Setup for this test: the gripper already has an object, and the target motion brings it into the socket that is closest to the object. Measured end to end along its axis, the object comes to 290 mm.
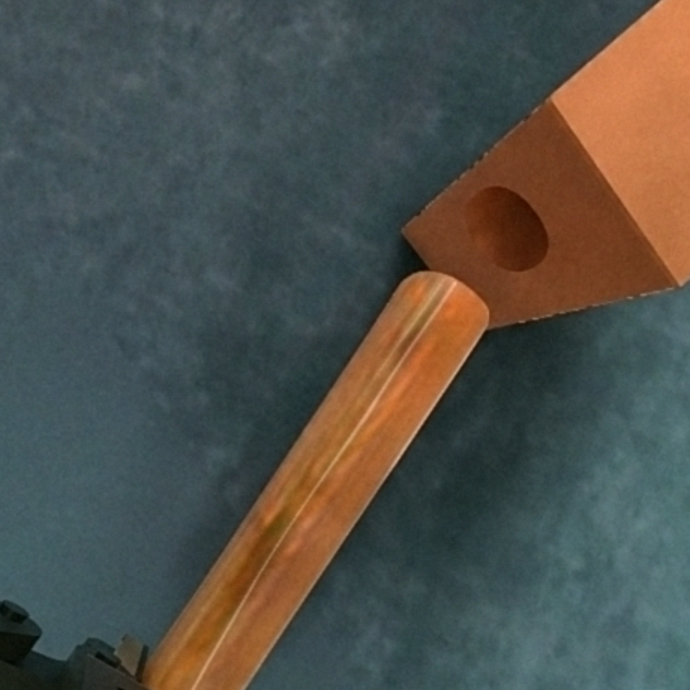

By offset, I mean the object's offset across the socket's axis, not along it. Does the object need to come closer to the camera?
No.
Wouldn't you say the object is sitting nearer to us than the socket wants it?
Yes
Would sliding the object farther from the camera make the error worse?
No
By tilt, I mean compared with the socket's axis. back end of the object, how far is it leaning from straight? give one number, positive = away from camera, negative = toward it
-3°
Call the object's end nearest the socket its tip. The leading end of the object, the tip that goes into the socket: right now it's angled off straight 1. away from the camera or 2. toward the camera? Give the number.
1
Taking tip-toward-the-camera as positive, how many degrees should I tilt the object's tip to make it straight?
3 degrees
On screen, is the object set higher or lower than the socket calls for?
lower
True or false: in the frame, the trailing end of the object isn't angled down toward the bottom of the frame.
False
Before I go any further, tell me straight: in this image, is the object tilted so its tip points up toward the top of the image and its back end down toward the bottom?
Yes
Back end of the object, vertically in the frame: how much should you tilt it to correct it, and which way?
15°, up
